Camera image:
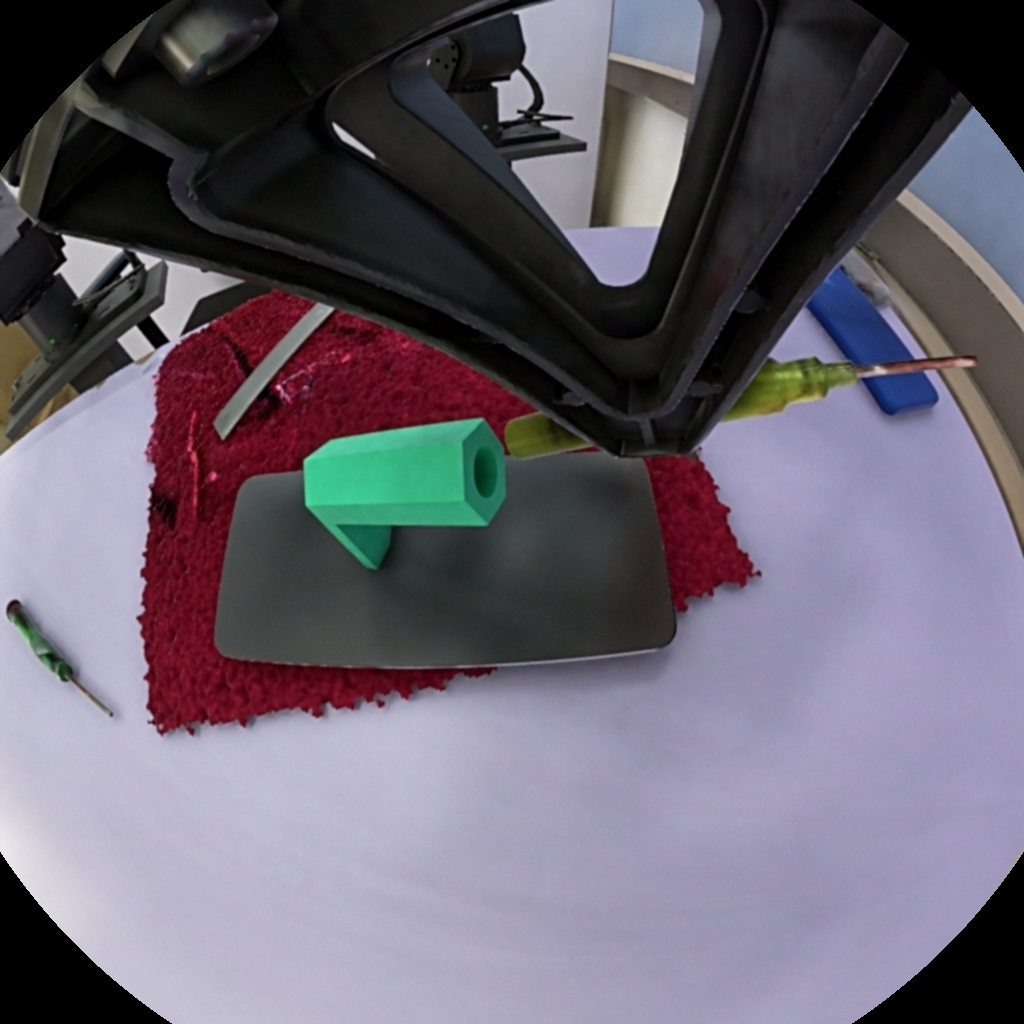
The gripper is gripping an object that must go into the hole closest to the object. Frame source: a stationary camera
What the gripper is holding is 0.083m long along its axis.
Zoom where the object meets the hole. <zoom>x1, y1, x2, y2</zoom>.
<zoom>400, 340, 610, 550</zoom>
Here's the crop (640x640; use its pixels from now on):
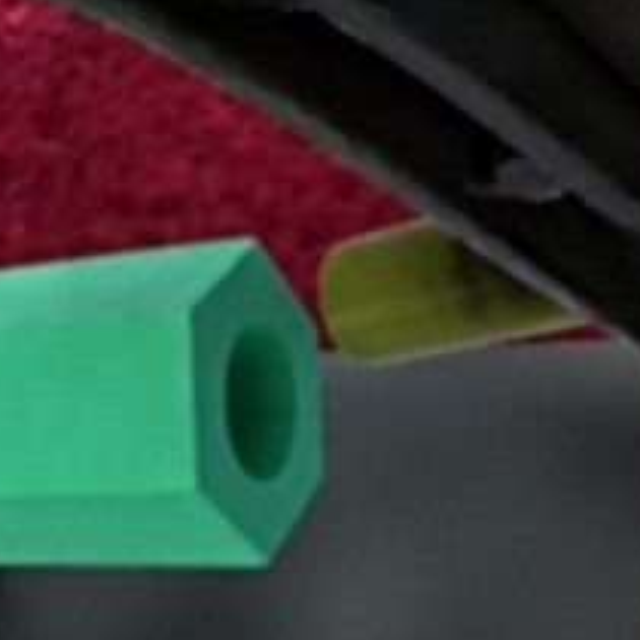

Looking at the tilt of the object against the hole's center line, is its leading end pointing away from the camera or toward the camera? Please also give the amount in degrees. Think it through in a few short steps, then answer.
If it were straight, the object would be seen about 68° from end-on
It's seen about 57° from end-on
Its tail end leans 68 - 57 = 11° toward the camera, so its leading end points away from the camera
So: Away, 11°

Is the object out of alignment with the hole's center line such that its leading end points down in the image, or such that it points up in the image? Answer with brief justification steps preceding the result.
Leading end at [353, 304]
10 mm back along its center line: [493, 271]
If it were straight, that would be at [508, 293]
The difference has a component of 21.8 px up in the image
At about 16.89 px/mm, that's 21.8 / 16.89 = 1.3 mm
Its tail end leans asin(1.3 / 10) = 7° that way, so its leading end points down in the image
So: Down

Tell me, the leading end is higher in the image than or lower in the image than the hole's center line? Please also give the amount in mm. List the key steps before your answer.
Leading end at [353, 304], hole at [262, 401]
Gap along the axis ≈ 6.2 mm
Pushed straight in, it lands at [265, 312]
Its miss has a component of 88.2 px up in the image
Scale that way ≈ 15.63 px/mm
Offset = 88.2 / 15.63 = 5.6 mm
So: Higher, 5.6 mm

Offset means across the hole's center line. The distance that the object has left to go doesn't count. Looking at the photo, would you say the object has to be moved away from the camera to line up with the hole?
No

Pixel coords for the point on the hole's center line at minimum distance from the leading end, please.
[351, 396]
